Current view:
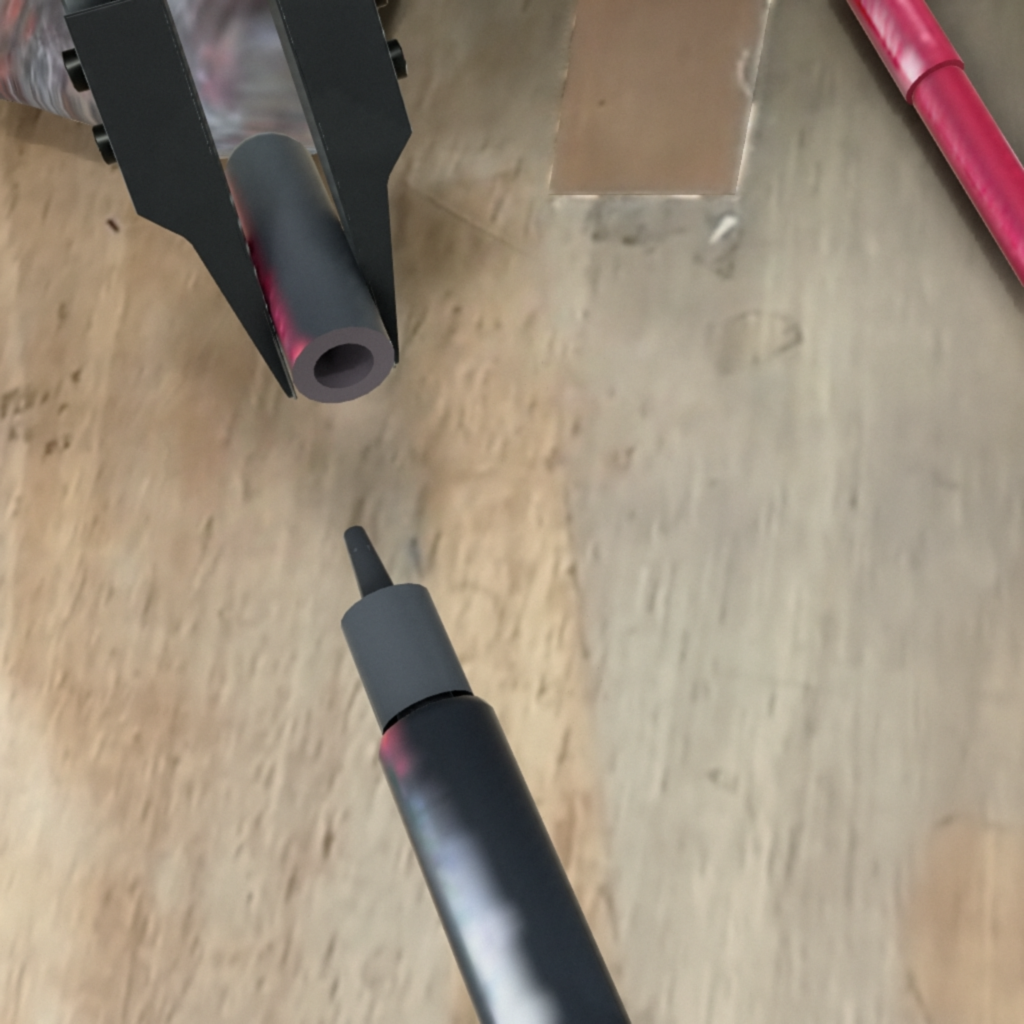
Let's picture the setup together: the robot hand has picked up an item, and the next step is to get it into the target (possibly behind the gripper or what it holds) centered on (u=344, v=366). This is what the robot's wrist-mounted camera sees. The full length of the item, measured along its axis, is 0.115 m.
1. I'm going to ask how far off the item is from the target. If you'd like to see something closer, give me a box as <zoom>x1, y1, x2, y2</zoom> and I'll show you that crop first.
<zoom>80, 190, 550, 660</zoom>
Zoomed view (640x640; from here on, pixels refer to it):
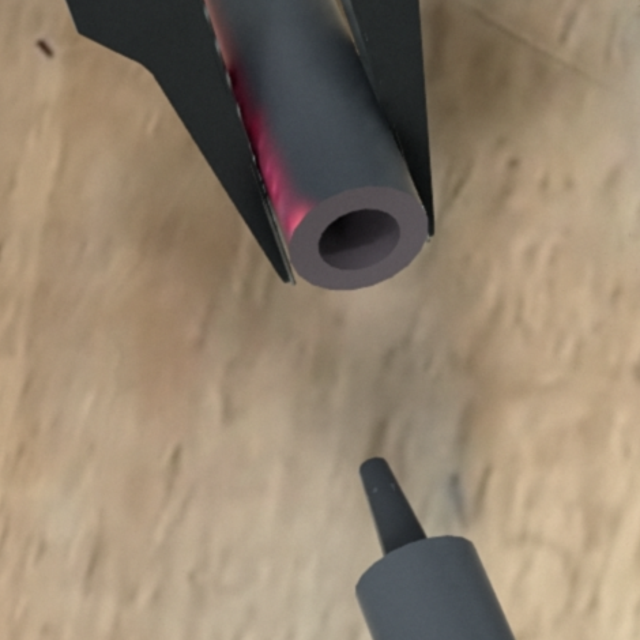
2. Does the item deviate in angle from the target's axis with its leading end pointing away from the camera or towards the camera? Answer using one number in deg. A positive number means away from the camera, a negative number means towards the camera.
-4
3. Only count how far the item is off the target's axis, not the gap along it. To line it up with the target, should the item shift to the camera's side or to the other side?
the other side
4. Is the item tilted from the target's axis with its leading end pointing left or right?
left
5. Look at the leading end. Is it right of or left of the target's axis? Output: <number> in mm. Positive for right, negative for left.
-7
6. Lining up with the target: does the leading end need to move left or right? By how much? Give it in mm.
right, 7 mm
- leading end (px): (371, 464)
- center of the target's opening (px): (359, 240)
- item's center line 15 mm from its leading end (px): (426, 596)
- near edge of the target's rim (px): (349, 211)
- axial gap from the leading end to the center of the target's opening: 30 mm
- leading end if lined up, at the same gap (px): (442, 454)
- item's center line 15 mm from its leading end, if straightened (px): (417, 594)
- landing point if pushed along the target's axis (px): (294, 244)
